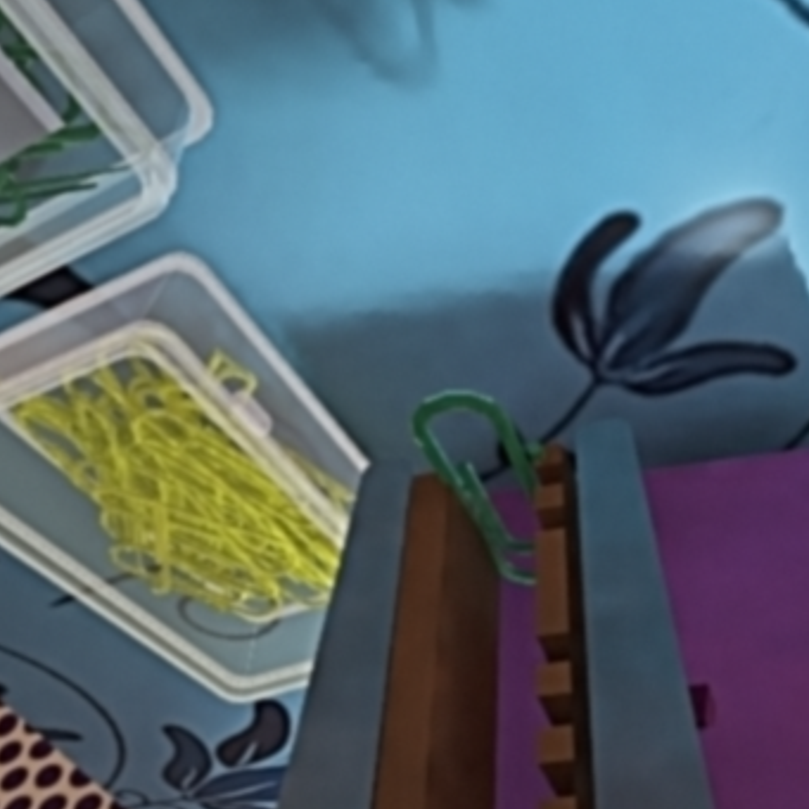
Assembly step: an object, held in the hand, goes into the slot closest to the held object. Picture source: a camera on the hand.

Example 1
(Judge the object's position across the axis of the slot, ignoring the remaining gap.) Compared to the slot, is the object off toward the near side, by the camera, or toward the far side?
Toward the far side, 5.1 mm.
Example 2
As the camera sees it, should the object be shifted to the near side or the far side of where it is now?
the near side
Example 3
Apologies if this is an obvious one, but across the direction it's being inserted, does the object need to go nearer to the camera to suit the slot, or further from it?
nearer
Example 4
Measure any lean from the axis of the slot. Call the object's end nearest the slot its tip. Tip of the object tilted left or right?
Right
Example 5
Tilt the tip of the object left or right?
Left
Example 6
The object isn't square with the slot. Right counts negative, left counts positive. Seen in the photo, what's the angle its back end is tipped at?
3°
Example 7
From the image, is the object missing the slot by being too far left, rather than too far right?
Yes
